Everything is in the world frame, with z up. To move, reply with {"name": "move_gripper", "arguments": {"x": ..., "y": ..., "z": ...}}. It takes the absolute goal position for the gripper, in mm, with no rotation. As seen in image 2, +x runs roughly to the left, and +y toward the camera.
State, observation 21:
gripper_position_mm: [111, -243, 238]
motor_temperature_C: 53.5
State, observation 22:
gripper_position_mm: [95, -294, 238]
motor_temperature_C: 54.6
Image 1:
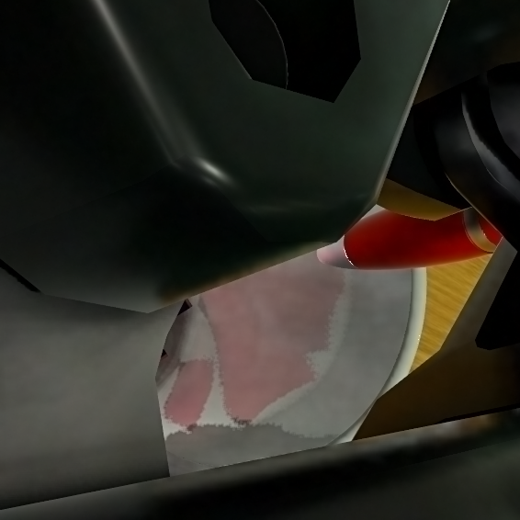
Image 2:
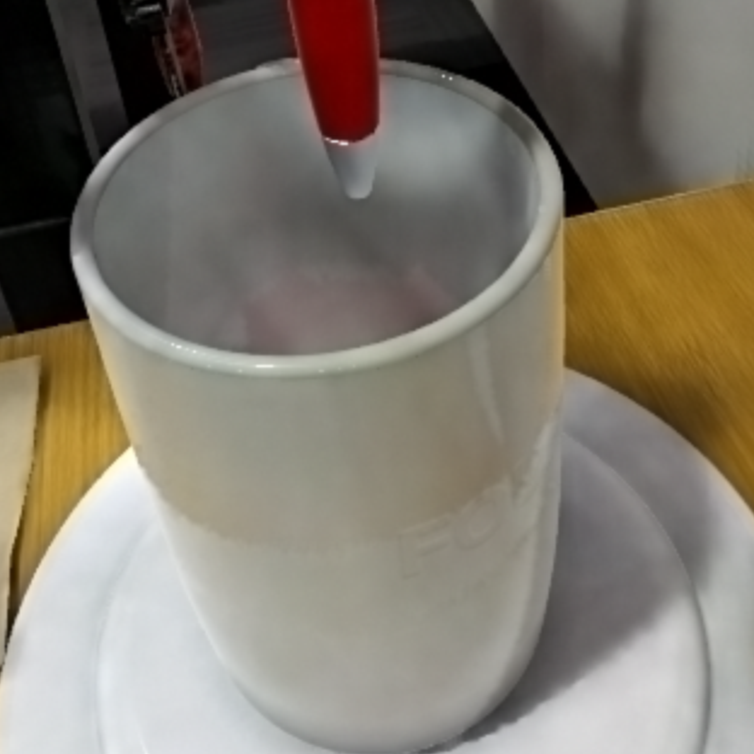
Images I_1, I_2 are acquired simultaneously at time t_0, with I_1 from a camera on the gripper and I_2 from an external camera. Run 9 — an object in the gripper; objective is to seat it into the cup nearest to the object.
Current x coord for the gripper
95 mm

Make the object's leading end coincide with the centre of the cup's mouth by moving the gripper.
{"name": "move_gripper", "arguments": {"x": 104, "y": -302, "z": 234}}

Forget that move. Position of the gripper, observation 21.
[111, -243, 238]
